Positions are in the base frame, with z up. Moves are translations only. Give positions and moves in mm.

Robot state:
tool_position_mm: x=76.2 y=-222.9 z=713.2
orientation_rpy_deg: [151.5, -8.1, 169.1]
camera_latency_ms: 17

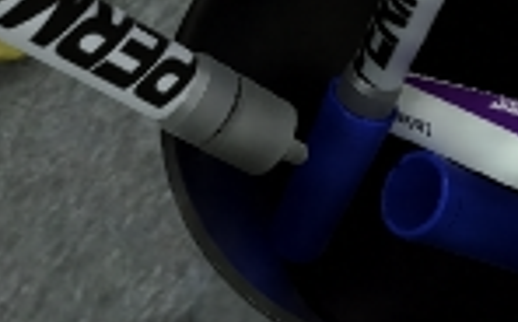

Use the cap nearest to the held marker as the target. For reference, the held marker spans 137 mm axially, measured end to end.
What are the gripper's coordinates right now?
x=76.2 y=-222.9 z=713.2
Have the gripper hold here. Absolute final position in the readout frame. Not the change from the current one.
x=76.2 y=-222.9 z=713.2
